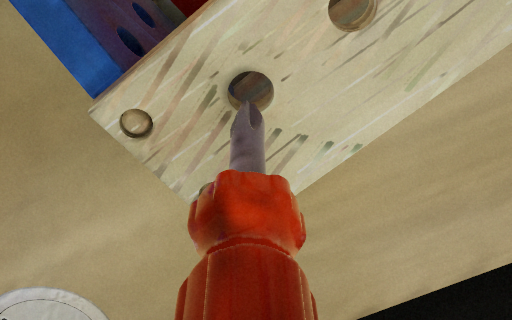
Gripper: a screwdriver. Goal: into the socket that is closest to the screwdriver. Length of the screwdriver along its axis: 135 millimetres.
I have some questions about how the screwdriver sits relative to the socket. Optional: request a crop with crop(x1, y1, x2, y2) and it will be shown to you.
crop(200, 40, 310, 150)
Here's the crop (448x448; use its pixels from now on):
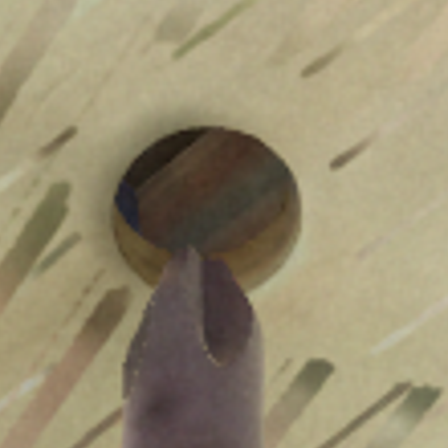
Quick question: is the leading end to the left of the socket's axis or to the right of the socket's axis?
left
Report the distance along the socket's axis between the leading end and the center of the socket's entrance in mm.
5.2 mm
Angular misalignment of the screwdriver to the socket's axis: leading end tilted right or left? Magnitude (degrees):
right, 4.0°
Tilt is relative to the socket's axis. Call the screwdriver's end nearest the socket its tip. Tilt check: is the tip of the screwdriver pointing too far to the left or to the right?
right
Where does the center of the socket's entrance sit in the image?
(208,216)
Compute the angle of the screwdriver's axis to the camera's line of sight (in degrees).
25.5°
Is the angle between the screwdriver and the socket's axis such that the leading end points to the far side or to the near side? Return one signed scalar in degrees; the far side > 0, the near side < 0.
-0.8
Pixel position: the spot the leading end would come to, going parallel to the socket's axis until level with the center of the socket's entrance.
(190,246)
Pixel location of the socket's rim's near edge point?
(193,128)
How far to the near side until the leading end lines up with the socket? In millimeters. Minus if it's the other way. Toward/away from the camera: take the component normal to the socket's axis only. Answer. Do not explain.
+2.3
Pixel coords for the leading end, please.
(194,273)
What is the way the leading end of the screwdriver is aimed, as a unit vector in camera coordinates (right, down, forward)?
[-0.01, -0.52, 0.86]
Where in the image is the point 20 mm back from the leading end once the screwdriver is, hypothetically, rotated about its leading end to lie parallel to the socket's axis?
(212,392)
